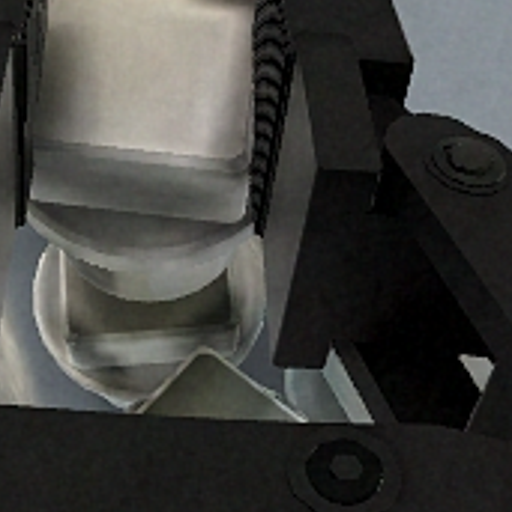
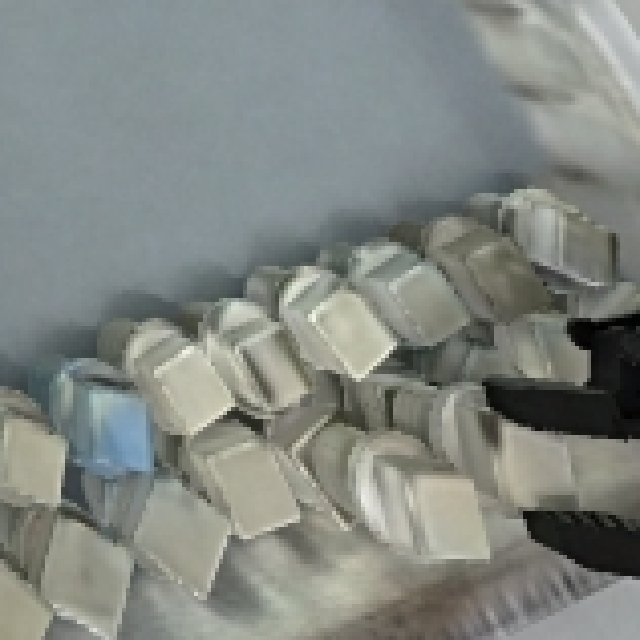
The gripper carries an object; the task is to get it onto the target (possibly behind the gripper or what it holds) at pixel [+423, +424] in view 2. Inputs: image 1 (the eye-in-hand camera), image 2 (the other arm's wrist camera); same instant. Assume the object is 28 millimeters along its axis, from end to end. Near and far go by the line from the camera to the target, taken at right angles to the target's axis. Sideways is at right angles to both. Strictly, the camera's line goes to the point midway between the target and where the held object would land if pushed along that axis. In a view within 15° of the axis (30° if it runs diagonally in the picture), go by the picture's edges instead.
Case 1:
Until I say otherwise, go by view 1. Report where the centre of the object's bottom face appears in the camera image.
(150,221)
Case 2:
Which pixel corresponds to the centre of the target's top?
(145,254)
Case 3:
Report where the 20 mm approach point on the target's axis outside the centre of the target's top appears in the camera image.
(135,158)
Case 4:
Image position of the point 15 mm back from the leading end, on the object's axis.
(148,145)
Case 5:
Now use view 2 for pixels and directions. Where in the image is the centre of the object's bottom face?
(427,425)
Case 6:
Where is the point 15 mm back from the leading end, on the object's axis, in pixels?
(481,446)
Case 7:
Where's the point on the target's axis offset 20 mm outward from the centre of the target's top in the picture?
(497,453)
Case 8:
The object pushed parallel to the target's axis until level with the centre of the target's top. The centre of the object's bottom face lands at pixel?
(415,421)
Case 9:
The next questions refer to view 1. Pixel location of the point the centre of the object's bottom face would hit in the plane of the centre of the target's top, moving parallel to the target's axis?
(151,236)
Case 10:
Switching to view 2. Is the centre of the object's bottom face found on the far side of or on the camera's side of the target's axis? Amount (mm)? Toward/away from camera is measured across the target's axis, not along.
2 mm to the camera's side
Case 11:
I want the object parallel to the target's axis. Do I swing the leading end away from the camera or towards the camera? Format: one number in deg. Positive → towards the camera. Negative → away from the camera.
0.8
